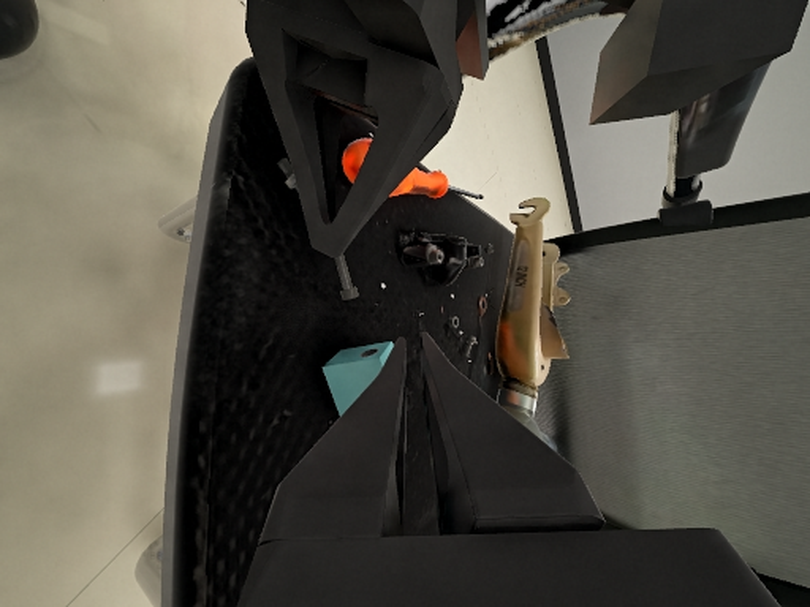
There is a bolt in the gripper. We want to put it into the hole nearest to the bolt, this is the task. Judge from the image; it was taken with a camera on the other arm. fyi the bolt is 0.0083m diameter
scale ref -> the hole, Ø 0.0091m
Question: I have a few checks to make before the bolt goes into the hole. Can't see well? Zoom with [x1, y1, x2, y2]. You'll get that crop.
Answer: [290, 230, 450, 390]
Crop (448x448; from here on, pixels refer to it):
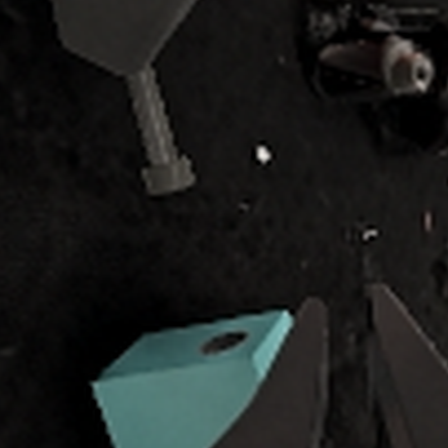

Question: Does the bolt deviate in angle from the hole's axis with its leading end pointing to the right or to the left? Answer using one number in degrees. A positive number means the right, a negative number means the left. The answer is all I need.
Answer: -2

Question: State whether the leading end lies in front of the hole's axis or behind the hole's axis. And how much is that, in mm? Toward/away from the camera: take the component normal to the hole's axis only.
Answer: Hard to tell from this view: probably between 8 mm in front and 3 mm behind. I'd look again from closer, or from another side.
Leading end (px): [172, 190]
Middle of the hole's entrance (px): [224, 342]
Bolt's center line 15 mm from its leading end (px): [149, 109]
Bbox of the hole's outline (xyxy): [201, 331, 247, 353]
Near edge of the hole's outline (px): [226, 349]
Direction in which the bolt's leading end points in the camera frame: [0.23, 0.95, 0.21]
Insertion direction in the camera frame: [0.27, 0.94, 0.19]
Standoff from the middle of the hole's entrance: 30 mm
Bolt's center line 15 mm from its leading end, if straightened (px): [146, 110]
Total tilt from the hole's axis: 3 deg
